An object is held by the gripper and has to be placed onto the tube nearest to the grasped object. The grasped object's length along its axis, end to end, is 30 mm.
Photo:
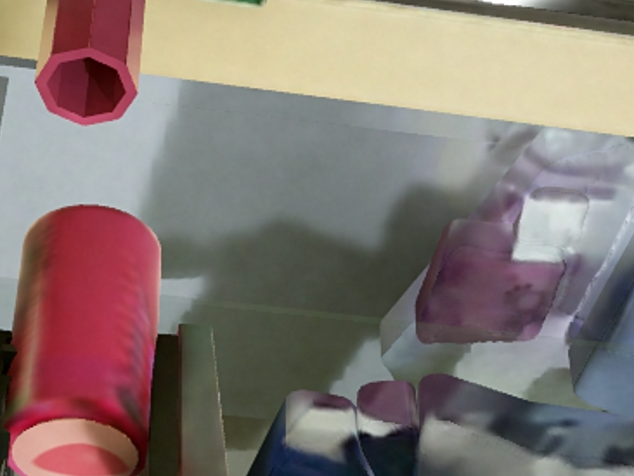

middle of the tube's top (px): (86, 87)
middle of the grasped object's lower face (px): (92, 249)
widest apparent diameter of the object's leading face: 139 px
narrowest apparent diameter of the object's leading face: 92 px
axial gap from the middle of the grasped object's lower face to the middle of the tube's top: 18.3 mm
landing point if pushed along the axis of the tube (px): (102, 147)
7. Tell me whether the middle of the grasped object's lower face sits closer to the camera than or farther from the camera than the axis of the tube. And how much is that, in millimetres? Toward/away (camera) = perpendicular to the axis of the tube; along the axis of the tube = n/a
9.8 mm farther
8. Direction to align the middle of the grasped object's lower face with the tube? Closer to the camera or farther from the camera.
closer
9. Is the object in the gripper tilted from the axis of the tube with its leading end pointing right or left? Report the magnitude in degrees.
1° left
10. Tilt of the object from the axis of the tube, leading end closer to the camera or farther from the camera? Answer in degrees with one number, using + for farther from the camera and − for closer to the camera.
-1
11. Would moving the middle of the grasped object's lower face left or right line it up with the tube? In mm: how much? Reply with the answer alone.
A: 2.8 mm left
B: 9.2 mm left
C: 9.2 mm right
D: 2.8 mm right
A
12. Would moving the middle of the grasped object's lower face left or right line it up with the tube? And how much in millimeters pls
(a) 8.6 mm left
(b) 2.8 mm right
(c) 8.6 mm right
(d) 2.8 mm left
d
